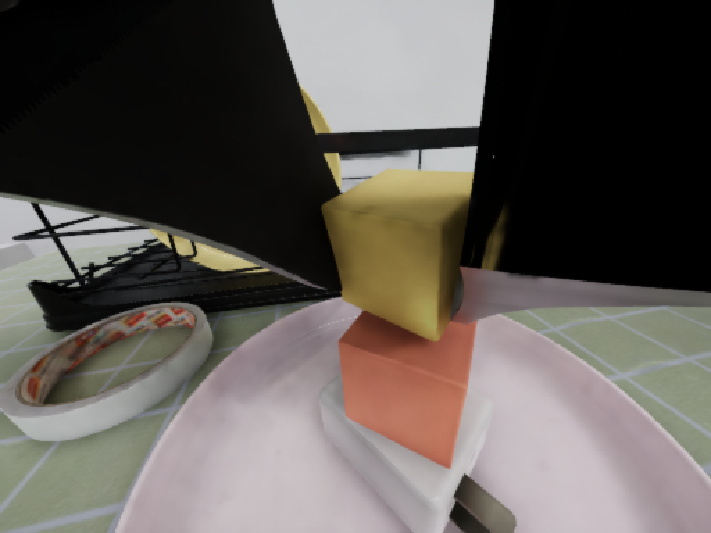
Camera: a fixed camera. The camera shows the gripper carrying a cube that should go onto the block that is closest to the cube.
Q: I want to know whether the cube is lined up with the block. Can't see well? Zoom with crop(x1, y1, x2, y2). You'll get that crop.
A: crop(220, 100, 580, 460)
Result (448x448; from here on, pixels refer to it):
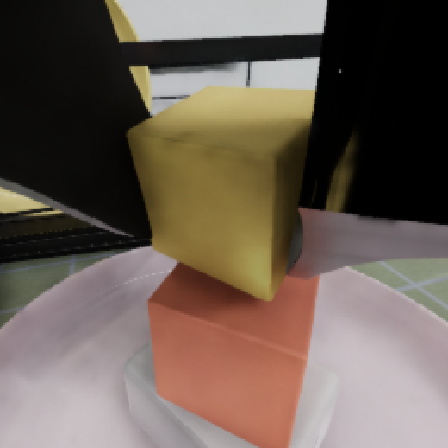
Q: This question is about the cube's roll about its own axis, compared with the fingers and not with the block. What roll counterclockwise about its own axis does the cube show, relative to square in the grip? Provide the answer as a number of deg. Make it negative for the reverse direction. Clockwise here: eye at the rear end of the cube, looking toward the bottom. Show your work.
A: Across its bottom, its midline runs from x=187, y=217 to x=299, y=255
Square in the fingers, that would run from x=181, y=223 to x=303, y=247
So it's rolled about 11° clockwise
Final answer: -11
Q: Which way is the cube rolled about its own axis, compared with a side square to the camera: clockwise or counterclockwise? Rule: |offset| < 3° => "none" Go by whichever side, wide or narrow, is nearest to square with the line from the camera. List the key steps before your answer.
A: Across its bottom, its midline runs from x=187, y=217 to x=299, y=255
Square to the camera, that would run from x=176, y=235 to x=302, y=233
So it's rolled about 30° clockwise
Final answer: clockwise
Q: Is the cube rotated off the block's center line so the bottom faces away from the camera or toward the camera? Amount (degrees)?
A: away, 11°
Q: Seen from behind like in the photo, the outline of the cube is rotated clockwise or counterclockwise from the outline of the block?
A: clockwise
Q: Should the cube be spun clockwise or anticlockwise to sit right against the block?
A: anticlockwise
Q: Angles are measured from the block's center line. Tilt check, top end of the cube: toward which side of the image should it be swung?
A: Right
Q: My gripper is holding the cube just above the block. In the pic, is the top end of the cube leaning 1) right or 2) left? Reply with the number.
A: 2
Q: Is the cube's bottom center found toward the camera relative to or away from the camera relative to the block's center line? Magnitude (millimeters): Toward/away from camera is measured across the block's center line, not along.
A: away, 10.9 mm
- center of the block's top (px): x=240, y=276
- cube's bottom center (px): x=236, y=234
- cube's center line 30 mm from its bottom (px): x=233, y=131
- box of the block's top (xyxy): [144, 231, 323, 358]
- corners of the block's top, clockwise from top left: x=202, y=231, x=323, y=256, x=309, y=358, x=144, y=300
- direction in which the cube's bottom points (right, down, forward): [0.16, 0.81, 0.57]
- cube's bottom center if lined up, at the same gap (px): x=242, y=257
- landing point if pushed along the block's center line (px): x=236, y=252
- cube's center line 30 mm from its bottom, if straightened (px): x=242, y=123
